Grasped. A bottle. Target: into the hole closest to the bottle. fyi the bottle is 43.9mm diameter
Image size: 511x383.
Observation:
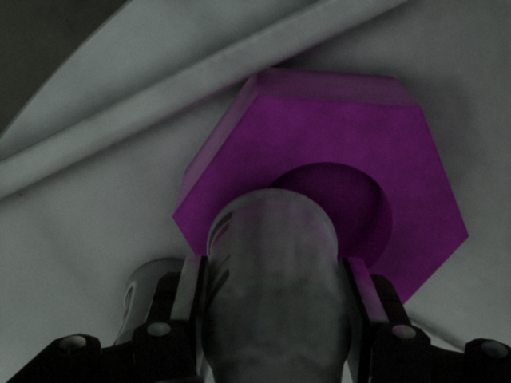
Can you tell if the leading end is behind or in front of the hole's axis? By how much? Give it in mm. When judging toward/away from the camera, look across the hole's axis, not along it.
1.6 mm behind
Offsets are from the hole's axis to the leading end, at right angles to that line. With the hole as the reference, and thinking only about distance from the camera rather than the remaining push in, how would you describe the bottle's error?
Further from the camera than the target
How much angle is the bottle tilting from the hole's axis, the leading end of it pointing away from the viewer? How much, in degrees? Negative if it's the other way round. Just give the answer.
+2
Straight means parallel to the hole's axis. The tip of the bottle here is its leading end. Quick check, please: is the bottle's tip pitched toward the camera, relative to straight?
No
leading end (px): (272, 246)
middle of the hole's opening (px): (322, 227)
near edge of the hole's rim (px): (314, 162)
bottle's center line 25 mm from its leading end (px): (273, 286)
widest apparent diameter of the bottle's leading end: 129 px
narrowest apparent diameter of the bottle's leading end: 114 px
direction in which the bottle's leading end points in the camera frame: [0.00, -0.39, 0.92]
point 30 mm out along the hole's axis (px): (332, 275)
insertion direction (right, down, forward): [0.00, -0.42, 0.91]
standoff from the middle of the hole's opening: 5.9 mm
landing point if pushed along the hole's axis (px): (271, 238)
